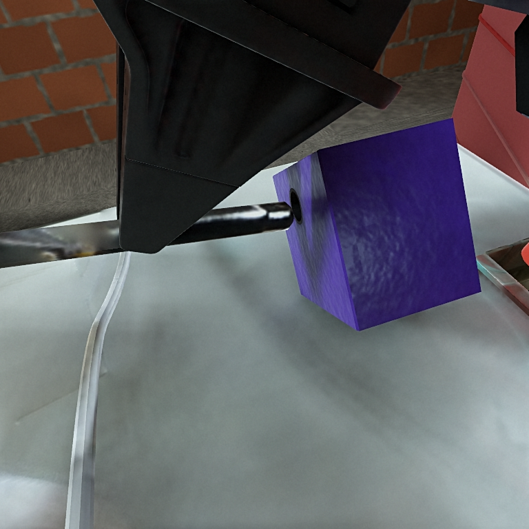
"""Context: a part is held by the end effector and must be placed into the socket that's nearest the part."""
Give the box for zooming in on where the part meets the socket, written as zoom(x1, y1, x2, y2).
zoom(200, 120, 350, 270)
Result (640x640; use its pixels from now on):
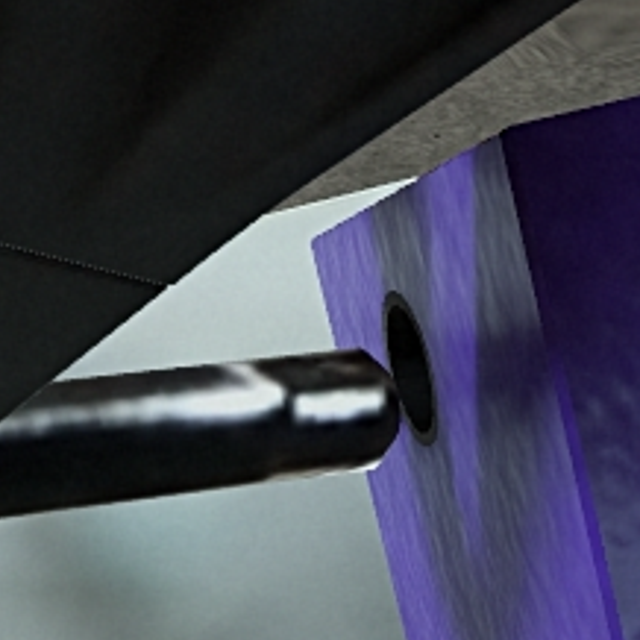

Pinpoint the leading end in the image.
(386, 406)

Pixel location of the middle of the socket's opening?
(409, 369)

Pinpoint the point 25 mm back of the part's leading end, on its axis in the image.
(87, 442)

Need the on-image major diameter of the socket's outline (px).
132 px

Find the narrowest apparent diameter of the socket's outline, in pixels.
36 px

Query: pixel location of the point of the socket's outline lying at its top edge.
(393, 304)

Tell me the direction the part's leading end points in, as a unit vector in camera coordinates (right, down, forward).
[0.94, -0.15, 0.29]

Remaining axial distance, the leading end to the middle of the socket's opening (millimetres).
3.0 mm

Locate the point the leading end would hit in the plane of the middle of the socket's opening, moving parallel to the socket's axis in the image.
(420, 397)

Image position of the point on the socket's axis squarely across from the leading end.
(375, 378)

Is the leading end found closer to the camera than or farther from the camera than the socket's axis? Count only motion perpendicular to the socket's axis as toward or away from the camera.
closer

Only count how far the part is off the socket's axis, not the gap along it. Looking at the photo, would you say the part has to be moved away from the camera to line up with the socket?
Yes

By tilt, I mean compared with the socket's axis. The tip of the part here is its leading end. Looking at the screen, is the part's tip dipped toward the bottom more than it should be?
Yes

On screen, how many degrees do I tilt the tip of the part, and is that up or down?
7°, up

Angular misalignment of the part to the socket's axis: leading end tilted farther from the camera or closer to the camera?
farther

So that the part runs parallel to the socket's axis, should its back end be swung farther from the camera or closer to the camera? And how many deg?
farther, 7°

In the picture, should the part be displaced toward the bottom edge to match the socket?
No

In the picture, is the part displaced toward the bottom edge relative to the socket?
Yes
